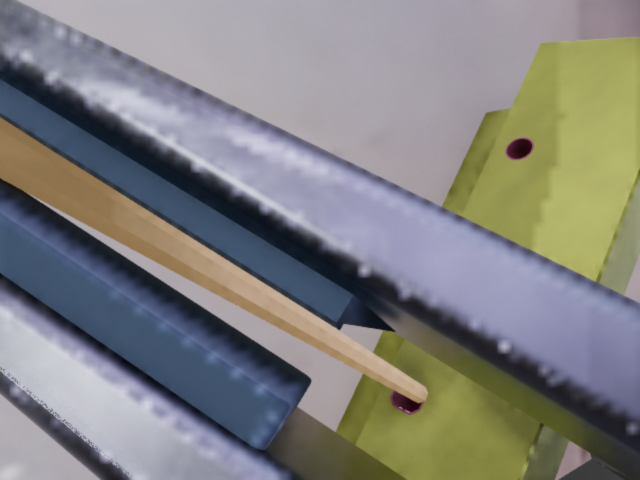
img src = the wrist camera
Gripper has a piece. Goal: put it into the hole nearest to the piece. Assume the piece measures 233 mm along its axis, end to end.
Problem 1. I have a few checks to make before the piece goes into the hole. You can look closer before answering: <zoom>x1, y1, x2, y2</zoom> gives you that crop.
<zoom>360, 340, 490, 470</zoom>
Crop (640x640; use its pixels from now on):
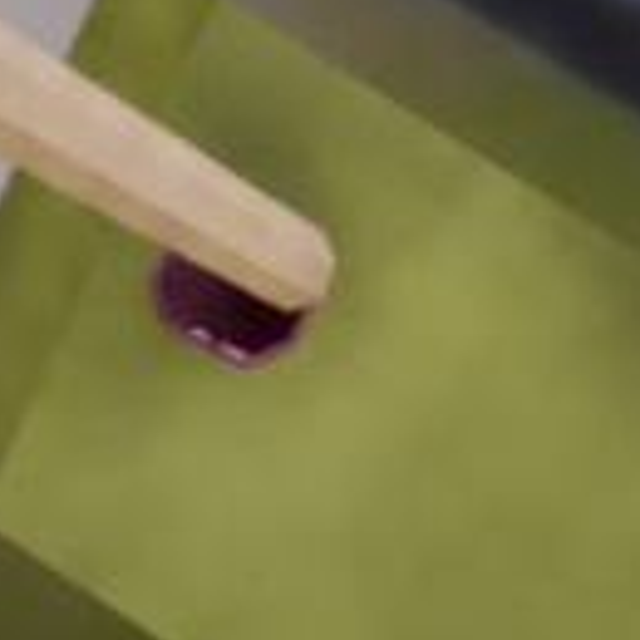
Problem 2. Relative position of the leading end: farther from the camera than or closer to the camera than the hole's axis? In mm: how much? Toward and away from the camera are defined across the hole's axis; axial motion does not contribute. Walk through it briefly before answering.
Leading end at (285, 261), hole at (236, 279)
Gap along the axis ≈ 2.4 mm
Pushed straight in, it lands at (304, 272)
Its miss has a component of 59.6 px closer to the camera
Scale that way ≈ 18.12 px/mm
Offset = 59.6 / 18.12 = 3.3 mm
Answer: closer, 3.3 mm
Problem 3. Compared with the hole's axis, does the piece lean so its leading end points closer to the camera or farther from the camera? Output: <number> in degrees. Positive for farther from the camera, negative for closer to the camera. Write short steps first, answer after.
If it were straight, the piece would be seen about 26° from end-on
It's seen about 29° from end-on
Its tail end leans 29 - 26 = 3° farther from the camera, so its leading end points closer to the camera
Answer: -3
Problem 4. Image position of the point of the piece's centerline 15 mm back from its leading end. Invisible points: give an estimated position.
(142, 177)
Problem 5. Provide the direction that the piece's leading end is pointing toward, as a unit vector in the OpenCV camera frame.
[0.58, 0.47, 0.67]
